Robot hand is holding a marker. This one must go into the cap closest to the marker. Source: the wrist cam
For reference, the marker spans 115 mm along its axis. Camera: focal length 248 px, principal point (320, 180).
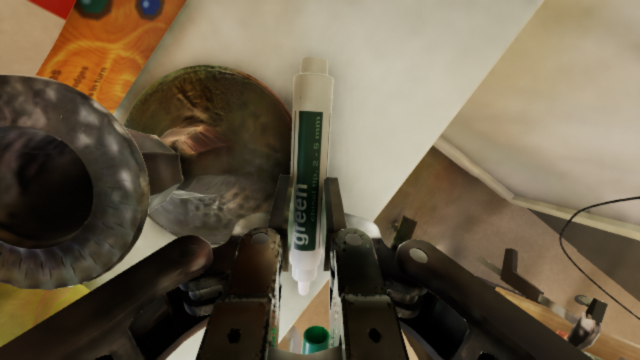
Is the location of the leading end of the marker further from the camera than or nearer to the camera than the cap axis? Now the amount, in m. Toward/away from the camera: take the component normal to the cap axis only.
0.006 m nearer

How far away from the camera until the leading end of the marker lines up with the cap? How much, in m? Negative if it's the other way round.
0.006

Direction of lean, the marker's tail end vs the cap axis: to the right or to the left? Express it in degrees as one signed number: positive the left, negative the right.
-1

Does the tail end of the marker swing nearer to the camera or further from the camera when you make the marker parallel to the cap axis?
further

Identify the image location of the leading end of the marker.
(303, 295)

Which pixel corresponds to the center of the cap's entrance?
(316, 334)

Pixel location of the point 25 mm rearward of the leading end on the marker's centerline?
(305, 252)

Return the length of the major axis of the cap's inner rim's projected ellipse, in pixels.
23

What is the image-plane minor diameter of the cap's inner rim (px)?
17

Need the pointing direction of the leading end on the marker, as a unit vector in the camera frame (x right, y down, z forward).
[-0.06, 0.97, 0.24]

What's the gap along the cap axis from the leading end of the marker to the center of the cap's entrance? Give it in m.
0.028 m

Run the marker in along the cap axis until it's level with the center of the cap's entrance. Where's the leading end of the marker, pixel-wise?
(301, 342)

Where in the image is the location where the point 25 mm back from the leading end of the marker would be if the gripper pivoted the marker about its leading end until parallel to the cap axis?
(304, 250)
